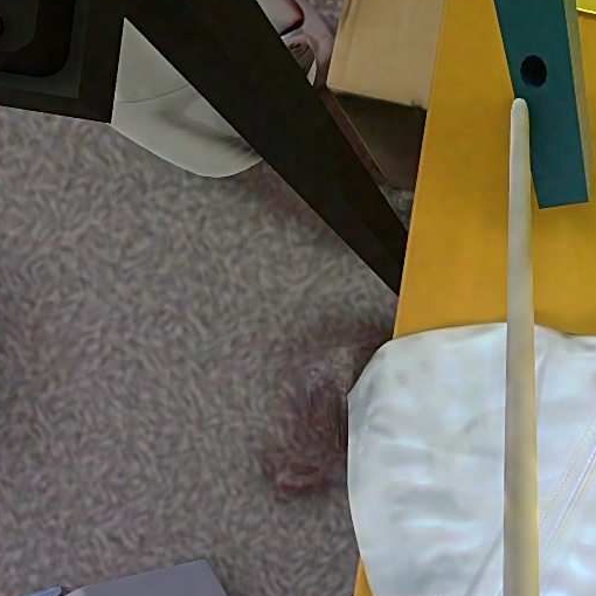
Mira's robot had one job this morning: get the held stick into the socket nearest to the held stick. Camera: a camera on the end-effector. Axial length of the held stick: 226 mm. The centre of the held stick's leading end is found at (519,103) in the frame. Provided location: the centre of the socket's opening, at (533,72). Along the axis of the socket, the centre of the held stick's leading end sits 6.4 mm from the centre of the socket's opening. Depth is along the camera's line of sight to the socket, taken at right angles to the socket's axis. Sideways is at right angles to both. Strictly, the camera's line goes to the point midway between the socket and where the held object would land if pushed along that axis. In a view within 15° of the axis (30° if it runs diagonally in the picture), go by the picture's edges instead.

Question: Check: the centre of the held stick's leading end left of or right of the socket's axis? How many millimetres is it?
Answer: left, 1.3 mm
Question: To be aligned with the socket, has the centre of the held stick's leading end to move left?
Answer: no
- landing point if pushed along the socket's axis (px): (522,93)
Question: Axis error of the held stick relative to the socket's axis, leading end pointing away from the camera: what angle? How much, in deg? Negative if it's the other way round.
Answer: -10.8
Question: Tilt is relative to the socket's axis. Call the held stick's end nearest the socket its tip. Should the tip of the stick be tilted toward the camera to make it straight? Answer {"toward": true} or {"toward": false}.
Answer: {"toward": false}
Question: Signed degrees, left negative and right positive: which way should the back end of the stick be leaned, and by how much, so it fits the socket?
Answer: -11.5°
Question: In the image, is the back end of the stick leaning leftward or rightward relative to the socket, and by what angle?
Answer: Rightward, 11.5°
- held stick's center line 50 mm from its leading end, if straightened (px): (490,204)
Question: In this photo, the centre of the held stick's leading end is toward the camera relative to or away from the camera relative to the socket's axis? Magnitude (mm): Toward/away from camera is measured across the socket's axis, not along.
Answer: away, 5.8 mm
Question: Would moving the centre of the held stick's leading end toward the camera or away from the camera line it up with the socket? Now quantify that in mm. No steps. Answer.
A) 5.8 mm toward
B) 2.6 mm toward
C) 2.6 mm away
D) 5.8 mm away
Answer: A
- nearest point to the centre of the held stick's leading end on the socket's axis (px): (530,82)
